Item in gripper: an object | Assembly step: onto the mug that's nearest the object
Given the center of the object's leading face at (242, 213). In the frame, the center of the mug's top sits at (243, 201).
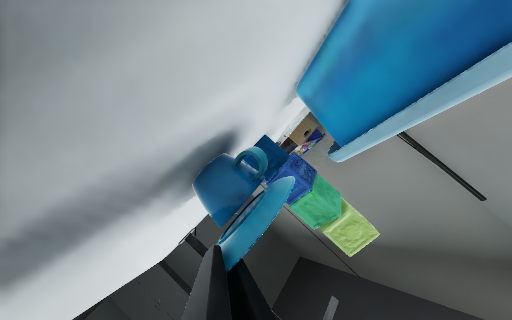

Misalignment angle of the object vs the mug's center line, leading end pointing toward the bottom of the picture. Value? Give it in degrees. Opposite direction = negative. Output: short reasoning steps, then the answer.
Leading end at (242, 213)
10 mm back along its center line: (251, 222)
If it were straight, that would be at (251, 222)
The difference has a component of 0.3 px toward the bottom of the picture
At about 1.32 px/mm, that's 0.3 / 1.32 = 0.2 mm
Its rear end leans asin(0.2 / 10) = 1° that way, so its leading end points toward the top of the picture
=> -1
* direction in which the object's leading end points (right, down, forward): [-0.73, -0.68, 0.08]
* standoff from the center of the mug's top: 5.2 mm
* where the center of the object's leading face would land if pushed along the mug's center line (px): (237, 209)
